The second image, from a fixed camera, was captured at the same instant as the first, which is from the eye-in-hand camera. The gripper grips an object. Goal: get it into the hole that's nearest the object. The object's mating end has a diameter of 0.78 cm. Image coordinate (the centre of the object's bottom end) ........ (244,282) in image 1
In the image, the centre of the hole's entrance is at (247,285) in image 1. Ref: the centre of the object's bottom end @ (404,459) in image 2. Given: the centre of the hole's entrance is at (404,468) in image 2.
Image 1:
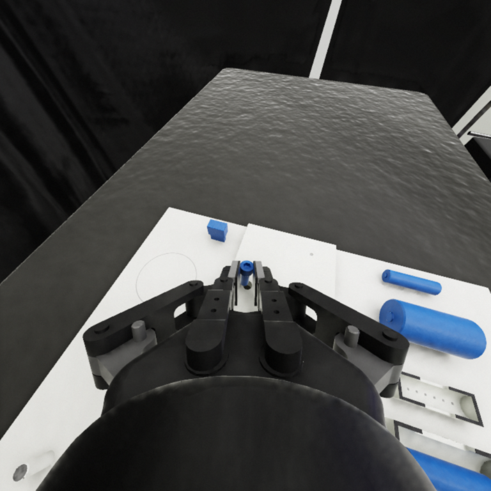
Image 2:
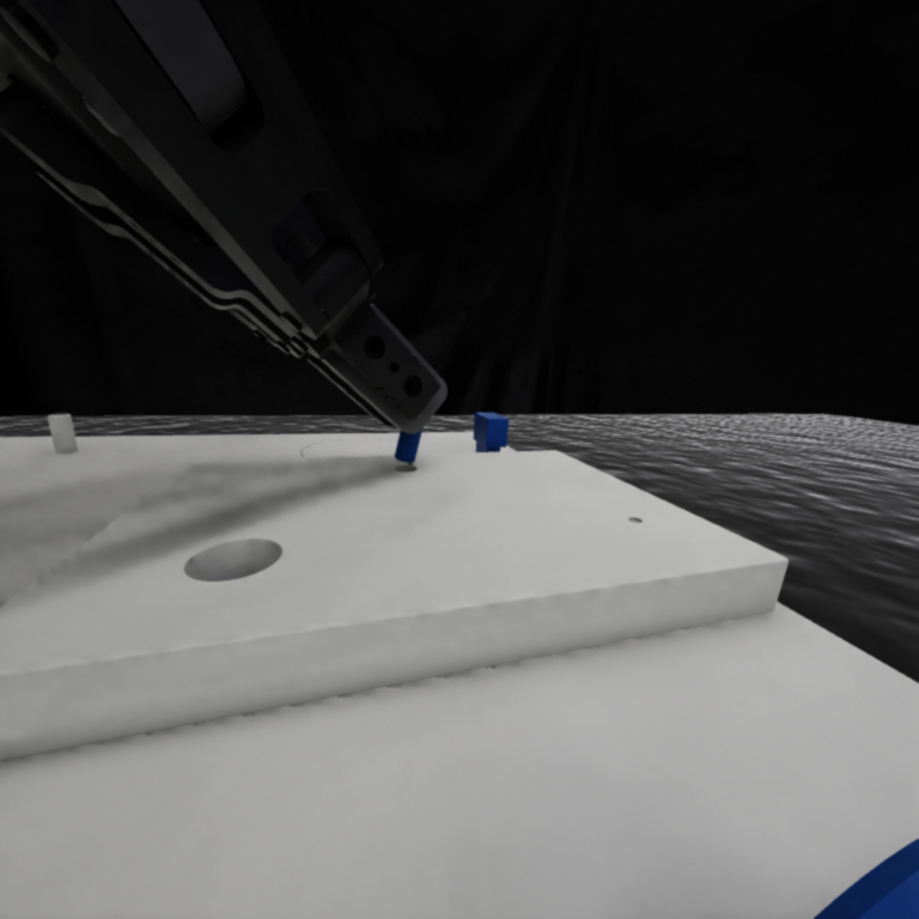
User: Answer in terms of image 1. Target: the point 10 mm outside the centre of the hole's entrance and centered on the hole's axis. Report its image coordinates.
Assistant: (247,281)
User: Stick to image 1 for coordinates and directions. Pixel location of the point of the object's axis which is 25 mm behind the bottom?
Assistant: (246,266)
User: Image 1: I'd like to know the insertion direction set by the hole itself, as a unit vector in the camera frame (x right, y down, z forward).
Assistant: [-0.03, 0.54, 0.84]
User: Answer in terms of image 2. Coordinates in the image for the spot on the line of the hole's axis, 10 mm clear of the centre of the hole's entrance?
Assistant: (405,441)
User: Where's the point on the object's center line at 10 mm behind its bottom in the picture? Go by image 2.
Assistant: (410,434)
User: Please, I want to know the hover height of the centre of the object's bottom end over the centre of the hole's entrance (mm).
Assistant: 2 mm
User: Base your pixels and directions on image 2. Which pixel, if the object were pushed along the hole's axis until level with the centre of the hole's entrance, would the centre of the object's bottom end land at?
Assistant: (404,465)
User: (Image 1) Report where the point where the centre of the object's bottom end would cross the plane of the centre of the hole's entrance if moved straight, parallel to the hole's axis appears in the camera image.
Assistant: (244,283)
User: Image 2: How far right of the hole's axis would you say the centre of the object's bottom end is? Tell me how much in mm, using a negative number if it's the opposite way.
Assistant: 0
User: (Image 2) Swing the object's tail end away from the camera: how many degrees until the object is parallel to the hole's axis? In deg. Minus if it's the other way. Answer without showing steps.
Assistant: -2
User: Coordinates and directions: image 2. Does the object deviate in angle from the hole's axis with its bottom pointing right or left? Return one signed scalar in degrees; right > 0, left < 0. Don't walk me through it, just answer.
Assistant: -13
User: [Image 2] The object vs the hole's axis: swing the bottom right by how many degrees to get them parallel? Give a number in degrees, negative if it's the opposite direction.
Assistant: 13
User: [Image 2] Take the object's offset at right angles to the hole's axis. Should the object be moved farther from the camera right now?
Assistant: No
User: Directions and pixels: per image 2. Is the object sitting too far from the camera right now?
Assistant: Yes
